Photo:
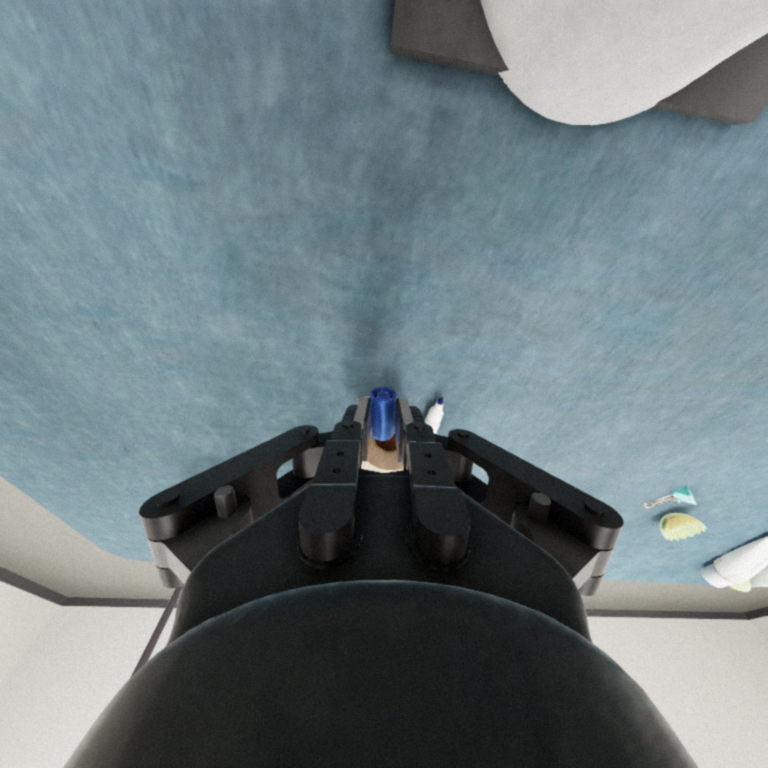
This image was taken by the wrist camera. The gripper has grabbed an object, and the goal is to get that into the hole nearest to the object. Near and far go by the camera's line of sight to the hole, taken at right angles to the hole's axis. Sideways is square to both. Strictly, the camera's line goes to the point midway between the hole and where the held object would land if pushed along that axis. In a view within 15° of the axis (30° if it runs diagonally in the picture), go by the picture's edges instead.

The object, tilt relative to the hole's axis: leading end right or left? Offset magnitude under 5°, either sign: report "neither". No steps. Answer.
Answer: right
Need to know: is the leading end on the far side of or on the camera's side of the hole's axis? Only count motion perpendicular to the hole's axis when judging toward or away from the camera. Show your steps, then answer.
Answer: Leading end at (382,433), hole at (389,436)
Gap along the axis ≈ 4.7 mm
Pushed straight in, it lands at (381,436)
Its miss has a component of 2.6 px towards the camera
Scale that way ≈ 1.37 px/mm
Offset = 2.6 / 1.37 = 1.9 mm
Answer: camera's side
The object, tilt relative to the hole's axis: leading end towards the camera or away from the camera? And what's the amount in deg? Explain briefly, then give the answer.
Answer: Leading end at (382,433)
30 mm back along its center line: (383,394)
If it were straight, that would be at (390,411)
The difference has a component of 16.1 px away from the camera
At about 1.47 px/mm, that's 16.1 / 1.47 = 11.0 mm
Its tail end leans asin(11.0 / 30) = 22° that way, so its leading end points towards the camera
Answer: towards, 22°
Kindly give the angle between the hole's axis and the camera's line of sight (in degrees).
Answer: 25°
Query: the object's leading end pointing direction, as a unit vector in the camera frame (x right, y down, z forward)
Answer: [-0.02, 0.87, 0.50]
